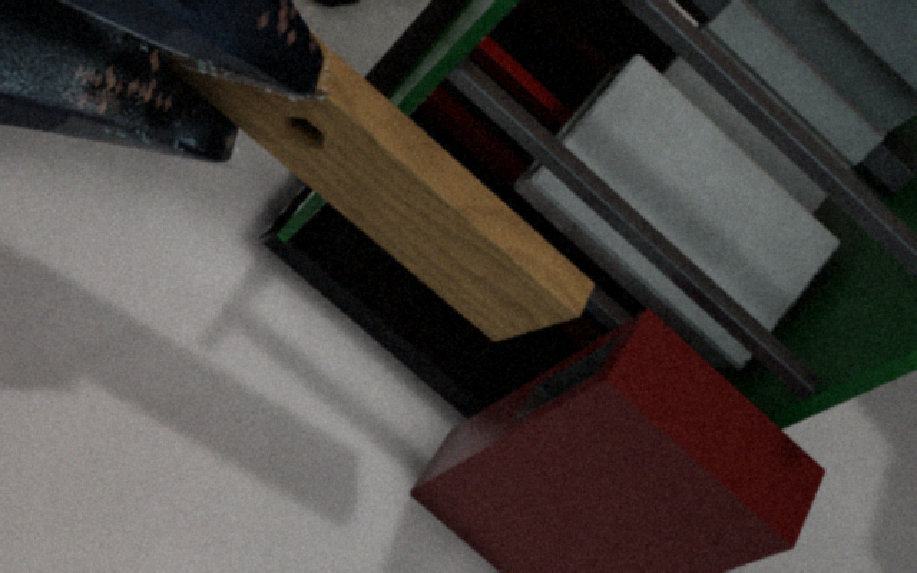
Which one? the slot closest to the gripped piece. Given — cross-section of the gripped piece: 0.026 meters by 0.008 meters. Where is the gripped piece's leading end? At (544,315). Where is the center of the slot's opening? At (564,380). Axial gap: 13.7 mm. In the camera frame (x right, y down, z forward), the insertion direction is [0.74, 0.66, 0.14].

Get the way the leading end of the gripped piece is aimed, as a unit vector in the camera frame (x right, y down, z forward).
[0.72, 0.61, 0.34]
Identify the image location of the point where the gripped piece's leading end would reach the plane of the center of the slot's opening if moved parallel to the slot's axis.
(598,363)
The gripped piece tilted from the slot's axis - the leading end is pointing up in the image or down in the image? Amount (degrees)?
up, 1 degree
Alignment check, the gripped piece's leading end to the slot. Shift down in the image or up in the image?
down
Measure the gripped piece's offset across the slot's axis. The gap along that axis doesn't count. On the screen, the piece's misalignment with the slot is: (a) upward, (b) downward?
(a) upward
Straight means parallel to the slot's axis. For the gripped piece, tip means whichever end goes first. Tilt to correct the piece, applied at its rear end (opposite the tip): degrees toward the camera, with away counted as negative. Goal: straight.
-12°
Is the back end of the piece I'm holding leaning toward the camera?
Yes.
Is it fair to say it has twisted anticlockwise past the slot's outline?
No
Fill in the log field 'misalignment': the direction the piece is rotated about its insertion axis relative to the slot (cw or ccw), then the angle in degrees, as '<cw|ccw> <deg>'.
cw 6
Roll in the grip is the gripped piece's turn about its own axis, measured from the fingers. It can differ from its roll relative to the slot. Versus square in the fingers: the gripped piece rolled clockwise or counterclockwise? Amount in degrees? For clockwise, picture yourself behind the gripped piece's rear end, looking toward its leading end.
clockwise, 5 degrees
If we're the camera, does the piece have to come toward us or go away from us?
away from us
